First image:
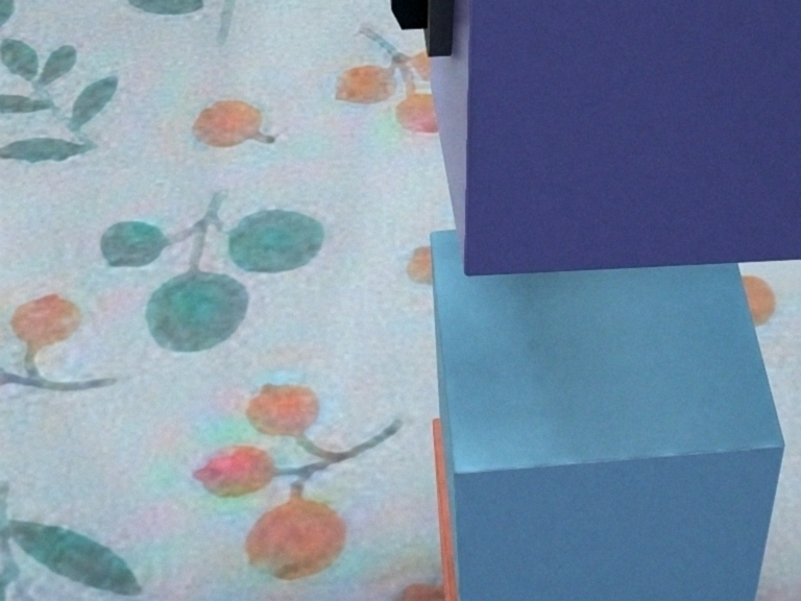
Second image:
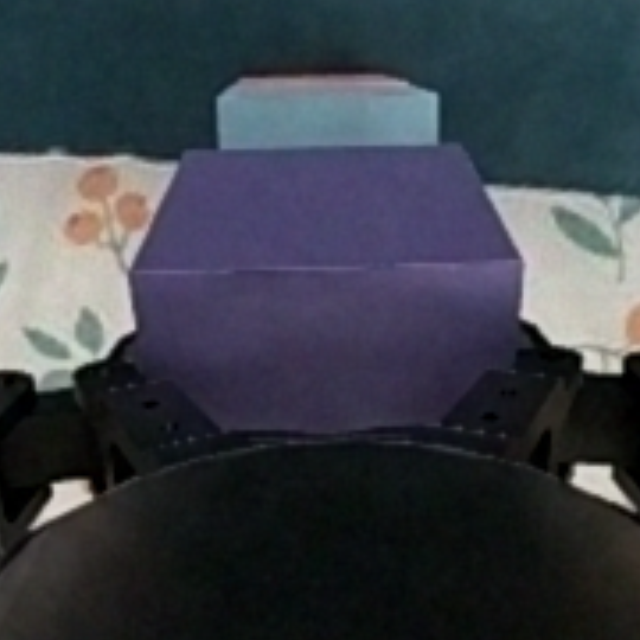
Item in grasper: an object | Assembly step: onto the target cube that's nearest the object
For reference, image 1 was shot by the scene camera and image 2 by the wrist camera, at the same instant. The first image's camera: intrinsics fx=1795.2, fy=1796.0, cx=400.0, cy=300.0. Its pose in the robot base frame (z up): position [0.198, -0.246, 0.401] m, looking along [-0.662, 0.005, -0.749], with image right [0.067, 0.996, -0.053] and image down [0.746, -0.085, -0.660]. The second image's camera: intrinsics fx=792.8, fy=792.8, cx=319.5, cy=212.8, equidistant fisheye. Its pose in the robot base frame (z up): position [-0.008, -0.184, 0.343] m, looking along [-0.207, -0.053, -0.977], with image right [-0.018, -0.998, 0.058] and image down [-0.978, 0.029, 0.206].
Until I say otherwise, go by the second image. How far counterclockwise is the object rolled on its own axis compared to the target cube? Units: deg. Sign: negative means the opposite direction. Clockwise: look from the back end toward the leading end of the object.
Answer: 1
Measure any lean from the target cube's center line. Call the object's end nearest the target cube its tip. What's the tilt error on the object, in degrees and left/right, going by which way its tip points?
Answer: 3° right
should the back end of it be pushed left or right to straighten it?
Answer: right
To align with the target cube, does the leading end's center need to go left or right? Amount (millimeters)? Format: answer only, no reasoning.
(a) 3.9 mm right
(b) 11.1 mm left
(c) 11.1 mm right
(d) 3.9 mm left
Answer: a
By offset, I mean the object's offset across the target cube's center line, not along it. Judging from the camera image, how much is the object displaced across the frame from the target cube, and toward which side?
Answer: 3.9 mm toward the left
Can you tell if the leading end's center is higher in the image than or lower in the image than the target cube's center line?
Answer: Lower
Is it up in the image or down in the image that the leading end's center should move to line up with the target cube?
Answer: Up
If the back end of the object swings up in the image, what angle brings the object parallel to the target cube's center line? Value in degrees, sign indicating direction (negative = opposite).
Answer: 10
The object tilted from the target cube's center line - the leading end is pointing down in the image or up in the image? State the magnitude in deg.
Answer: 10° up
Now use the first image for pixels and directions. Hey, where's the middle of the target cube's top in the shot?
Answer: (596, 331)
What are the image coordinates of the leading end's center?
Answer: (615, 166)
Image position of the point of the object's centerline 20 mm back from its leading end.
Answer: (622, 84)
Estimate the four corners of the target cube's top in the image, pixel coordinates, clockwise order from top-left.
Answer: (426, 229), (724, 203), (788, 445), (452, 474)
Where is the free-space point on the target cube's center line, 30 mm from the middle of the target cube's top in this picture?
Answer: (601, 238)
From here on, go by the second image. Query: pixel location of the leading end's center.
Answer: (326, 270)
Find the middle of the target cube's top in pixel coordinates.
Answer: (330, 205)
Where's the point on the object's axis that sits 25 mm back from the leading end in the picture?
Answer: (327, 316)
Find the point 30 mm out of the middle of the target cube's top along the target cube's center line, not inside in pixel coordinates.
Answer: (338, 225)
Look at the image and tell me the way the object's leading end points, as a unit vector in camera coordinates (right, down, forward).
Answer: [0.00, -0.38, 0.92]
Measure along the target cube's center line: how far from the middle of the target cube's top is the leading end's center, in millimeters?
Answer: 40.8 mm
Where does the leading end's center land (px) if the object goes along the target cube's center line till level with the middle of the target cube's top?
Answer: (318, 235)
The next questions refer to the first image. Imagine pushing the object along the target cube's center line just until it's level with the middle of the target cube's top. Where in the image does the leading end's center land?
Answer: (608, 296)
